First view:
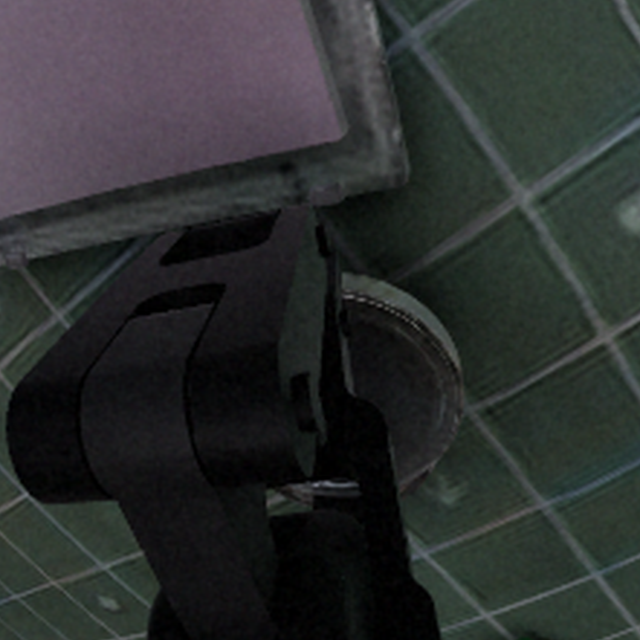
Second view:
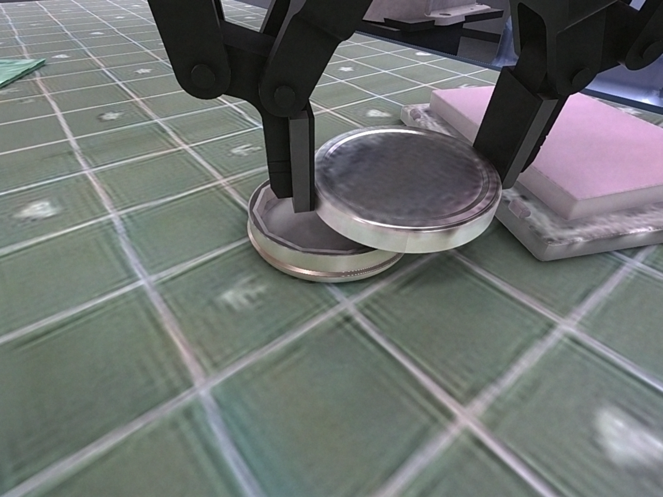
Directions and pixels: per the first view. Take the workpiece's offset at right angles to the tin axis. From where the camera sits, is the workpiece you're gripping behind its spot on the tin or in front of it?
In front
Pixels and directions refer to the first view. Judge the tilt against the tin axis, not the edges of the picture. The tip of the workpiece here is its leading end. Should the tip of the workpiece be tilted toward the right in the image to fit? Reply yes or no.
yes
